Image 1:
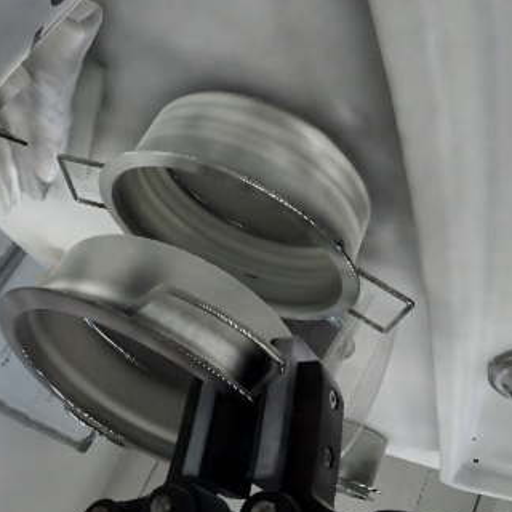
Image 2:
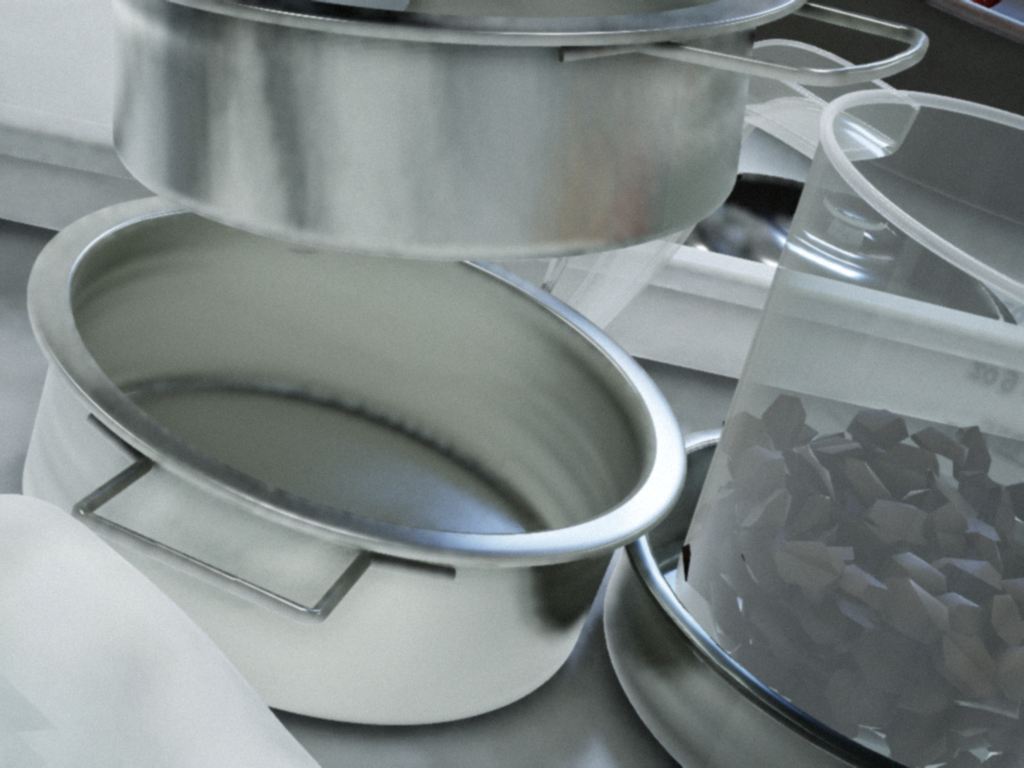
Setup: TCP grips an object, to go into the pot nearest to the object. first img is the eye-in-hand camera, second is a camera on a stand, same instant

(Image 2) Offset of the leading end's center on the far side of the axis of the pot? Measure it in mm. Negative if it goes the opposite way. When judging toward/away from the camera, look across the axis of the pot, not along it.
0
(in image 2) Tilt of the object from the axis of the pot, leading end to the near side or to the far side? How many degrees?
3 deg to the near side
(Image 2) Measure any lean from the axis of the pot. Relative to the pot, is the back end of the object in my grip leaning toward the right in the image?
No
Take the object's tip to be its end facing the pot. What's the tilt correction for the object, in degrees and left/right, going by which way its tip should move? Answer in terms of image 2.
14° left
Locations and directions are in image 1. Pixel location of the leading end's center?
(178, 328)
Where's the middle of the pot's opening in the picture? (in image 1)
(221, 251)
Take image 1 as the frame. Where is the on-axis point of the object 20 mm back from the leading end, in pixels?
(149, 378)
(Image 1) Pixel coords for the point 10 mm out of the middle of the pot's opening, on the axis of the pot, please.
(208, 275)
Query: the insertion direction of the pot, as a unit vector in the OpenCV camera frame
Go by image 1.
[0.41, -0.76, 0.51]
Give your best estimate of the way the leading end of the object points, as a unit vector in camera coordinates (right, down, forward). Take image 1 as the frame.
[0.37, -0.60, 0.71]
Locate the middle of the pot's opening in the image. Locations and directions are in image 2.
(370, 352)
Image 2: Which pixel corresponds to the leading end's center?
(427, 159)
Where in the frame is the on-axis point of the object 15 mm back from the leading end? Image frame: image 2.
(433, 52)
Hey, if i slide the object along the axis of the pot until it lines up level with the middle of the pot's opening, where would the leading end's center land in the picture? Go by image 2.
(363, 351)
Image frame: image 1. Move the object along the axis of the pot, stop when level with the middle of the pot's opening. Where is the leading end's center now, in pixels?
(219, 249)
